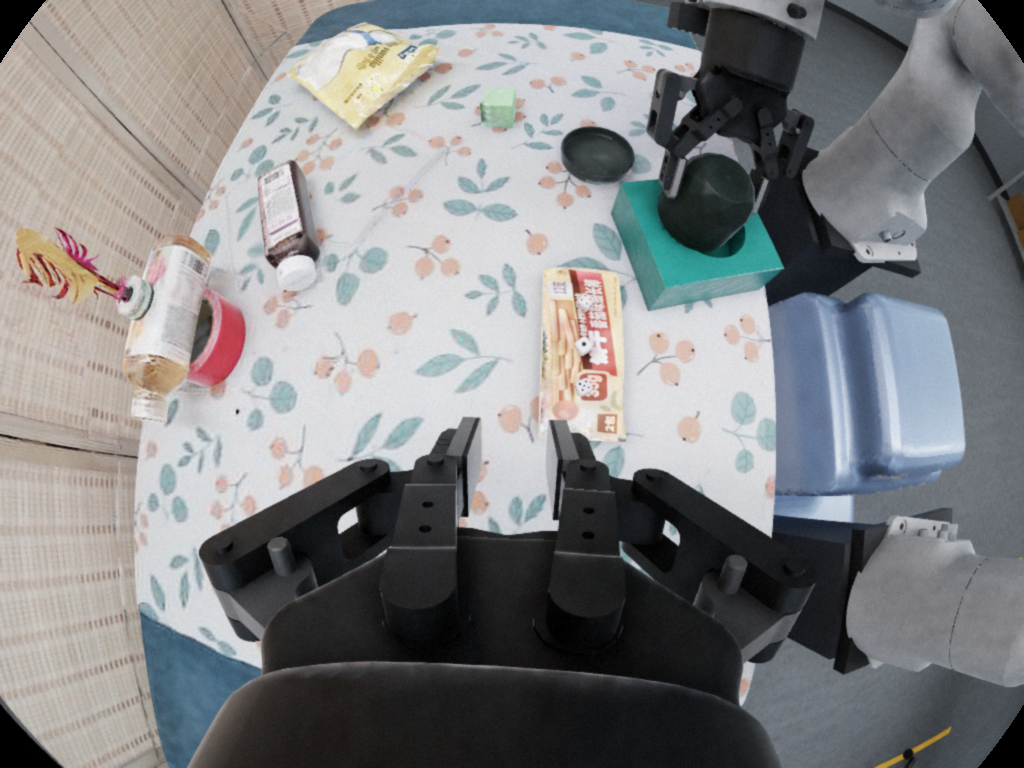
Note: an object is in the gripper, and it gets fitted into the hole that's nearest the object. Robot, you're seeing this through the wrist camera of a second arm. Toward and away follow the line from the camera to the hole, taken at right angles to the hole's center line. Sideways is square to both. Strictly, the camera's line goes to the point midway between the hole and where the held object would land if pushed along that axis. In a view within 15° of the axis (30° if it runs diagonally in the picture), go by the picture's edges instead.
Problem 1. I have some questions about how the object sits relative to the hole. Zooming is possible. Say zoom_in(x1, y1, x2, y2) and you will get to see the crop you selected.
zoom_in(590, 110, 780, 300)
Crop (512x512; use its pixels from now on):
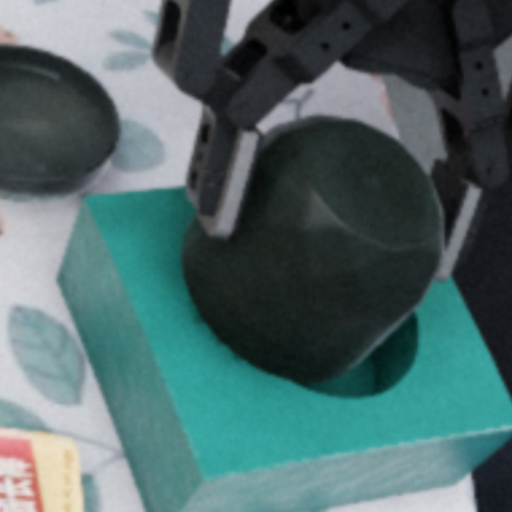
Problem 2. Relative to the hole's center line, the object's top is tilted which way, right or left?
right
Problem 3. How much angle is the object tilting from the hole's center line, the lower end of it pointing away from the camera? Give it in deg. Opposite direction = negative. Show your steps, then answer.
If it were straight, the object would be seen about 43° from end-on
It's seen about 40° from end-on
Its top leans 43 - 40 = 3° toward the camera, so its lower end points away from the camera
Answer: 3
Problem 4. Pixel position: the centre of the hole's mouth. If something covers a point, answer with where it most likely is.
(319, 299)
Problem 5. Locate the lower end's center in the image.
(282, 283)
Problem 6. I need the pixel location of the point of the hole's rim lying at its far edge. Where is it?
(360, 236)
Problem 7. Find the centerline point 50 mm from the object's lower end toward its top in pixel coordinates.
(347, 211)
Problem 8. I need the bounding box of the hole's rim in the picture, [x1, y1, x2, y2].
[213, 210, 418, 398]
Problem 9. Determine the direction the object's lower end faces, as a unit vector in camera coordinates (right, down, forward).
[-0.04, 0.11, 0.99]
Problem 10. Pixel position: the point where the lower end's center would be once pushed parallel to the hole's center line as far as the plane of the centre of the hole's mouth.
(277, 290)
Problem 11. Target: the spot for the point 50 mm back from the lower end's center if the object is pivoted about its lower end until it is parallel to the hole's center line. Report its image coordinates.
(337, 196)
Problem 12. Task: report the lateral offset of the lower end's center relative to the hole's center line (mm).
16.5 mm
